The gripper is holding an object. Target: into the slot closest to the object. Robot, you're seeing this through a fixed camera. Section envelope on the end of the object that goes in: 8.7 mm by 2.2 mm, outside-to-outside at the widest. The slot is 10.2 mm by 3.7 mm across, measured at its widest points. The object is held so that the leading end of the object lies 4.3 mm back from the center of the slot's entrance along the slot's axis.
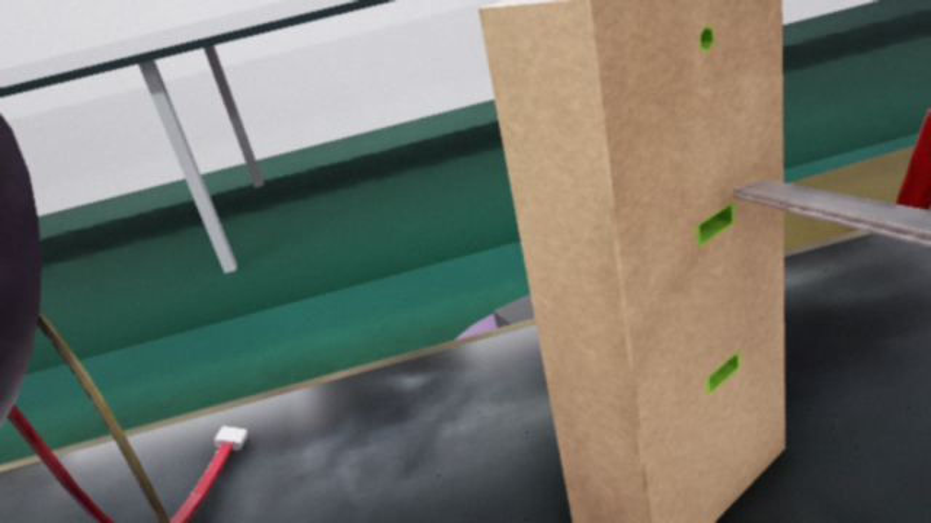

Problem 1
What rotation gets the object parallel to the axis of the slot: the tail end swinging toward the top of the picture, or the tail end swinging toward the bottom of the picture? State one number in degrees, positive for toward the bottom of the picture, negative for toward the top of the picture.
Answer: -4

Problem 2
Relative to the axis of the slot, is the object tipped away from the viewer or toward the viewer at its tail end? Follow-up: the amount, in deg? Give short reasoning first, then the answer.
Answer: If it were straight, the object would be seen about 61° from end-on
It's seen about 51° from end-on
Its tail end leans 61 - 51 = 10° toward the viewer, so its leading end points away from the viewer
Answer: Toward, 10 degrees

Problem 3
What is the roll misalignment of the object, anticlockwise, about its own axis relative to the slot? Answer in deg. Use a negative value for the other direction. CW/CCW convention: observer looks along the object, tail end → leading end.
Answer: -9

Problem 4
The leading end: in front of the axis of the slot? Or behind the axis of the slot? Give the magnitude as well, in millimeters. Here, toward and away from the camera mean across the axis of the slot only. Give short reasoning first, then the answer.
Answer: Leading end at (749, 188), slot at (716, 224)
Gap along the axis ≈ 4.3 mm
Pushed straight in, it lands at (727, 185)
Its miss has a component of 2.5 px away from the viewer
Scale that way ≈ 2.89 px/mm
Offset = 2.5 / 2.89 = 0.9 mm
Answer: Behind, 0.9 mm
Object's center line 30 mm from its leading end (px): (919, 226)
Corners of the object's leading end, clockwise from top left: (732, 187), (765, 178), (765, 189), (731, 198)
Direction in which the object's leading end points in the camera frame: [-0.47, -0.27, 0.84]
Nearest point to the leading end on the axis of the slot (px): (737, 228)
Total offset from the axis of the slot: 7.4 mm
